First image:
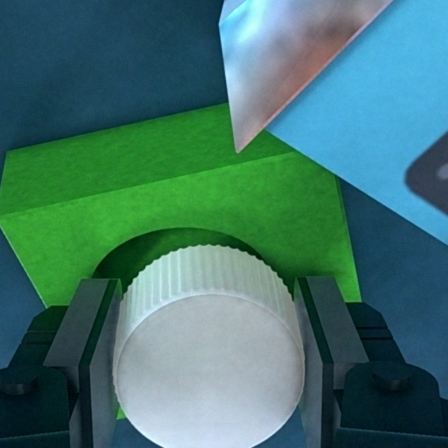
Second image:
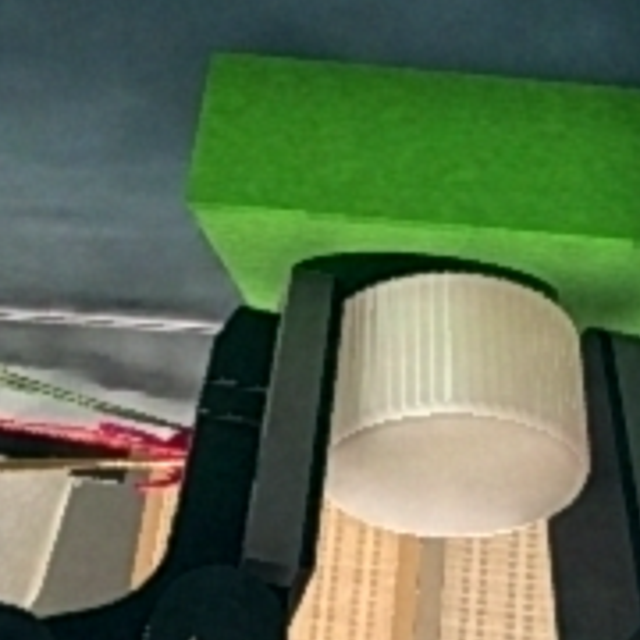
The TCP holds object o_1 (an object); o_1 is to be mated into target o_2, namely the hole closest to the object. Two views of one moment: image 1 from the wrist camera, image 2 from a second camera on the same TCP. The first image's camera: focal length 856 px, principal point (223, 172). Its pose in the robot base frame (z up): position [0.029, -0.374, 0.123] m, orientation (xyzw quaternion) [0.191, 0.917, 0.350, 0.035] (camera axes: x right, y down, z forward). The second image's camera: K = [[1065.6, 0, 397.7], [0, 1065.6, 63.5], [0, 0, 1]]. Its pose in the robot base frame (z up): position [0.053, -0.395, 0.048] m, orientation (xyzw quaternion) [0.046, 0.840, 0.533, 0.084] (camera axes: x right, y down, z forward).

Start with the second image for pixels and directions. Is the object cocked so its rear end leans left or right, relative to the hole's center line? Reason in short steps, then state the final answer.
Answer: Leading end at (448, 347)
10 mm back along its center line: (449, 421)
If it were straight, that would be at (442, 430)
The difference has a component of 6.0 px right
At about 8.3 px/mm, that's 6.0 / 8.3 = 0.7 mm
Its rear end leans asin(0.7 / 10) = 4° that way, so its leading end points left
=> right

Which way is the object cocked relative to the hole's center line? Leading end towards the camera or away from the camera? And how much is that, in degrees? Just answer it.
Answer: away, 22°

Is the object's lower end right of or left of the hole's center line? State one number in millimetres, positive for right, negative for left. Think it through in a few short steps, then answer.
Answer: Leading end at (448, 347), hole at (423, 288)
Gap along the axis ≈ 6.5 mm
Pushed straight in, it lands at (451, 296)
Its miss has a component of 28.8 px right
Scale that way ≈ 7.85 px/mm
Offset = 28.8 / 7.85 = 3.7 mm
=> +3.7

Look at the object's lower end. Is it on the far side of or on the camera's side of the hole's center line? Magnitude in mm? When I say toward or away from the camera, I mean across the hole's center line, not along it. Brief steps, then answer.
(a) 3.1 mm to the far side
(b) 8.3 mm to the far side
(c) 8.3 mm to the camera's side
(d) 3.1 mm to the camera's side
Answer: The second image: leading end at (448, 347), hole at (423, 288)
The first image: leading end at (206, 326), hole at (181, 292)
Let g be the gap along the axis, d the offset away from the second image's camera, and s the offset to the right in the second image
s ≈ 3.7 mm
In the second image it looks 7.0 mm out along the axis: 0.97 g + 0.22 d = 7.0
In the first image it looks 6.3 mm out along the axis: 0.75 g + 0.64 d - 0.15 s = 6.3
Solving: g = 6.5 mm, d = 3.1 mm
=> a
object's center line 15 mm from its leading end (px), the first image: (209, 370)
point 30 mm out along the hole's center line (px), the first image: (188, 435)
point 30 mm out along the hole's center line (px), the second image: (401, 548)
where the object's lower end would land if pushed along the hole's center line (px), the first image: (205, 299)
